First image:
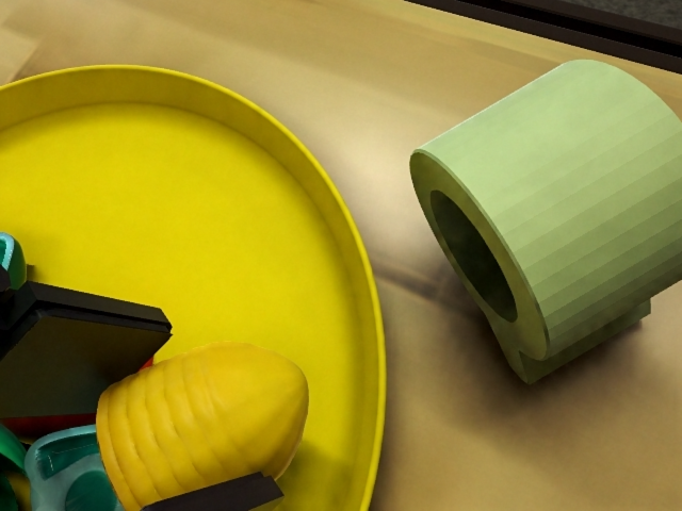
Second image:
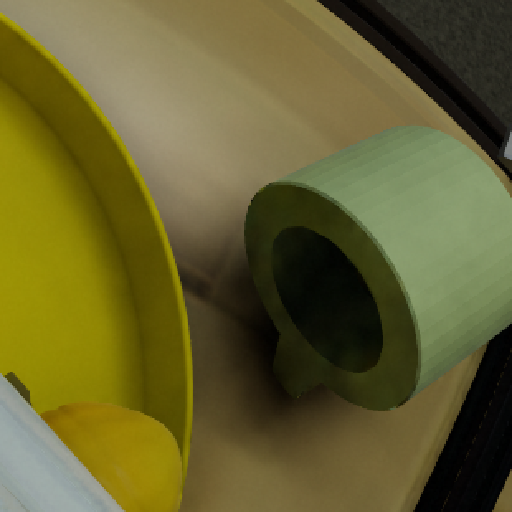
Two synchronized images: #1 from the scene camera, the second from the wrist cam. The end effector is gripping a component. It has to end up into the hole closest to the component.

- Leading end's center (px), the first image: (303, 374)
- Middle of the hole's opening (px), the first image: (470, 256)
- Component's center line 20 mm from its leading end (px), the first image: (230, 416)
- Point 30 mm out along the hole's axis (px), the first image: (370, 314)
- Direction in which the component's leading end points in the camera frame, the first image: [0.87, -0.49, 0.06]
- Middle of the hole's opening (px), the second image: (324, 301)
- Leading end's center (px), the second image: (170, 436)
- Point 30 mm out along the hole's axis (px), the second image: (226, 360)
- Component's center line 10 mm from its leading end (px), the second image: (132, 462)
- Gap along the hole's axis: 51.4 mm
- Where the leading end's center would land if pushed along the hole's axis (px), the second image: (347, 324)
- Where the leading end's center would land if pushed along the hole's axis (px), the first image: (485, 267)
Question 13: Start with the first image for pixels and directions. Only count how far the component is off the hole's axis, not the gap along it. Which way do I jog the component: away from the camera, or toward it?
away
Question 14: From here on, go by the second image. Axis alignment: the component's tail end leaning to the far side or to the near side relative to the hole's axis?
Near side
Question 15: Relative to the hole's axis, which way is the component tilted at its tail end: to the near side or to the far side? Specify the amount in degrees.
Near side, 3 degrees
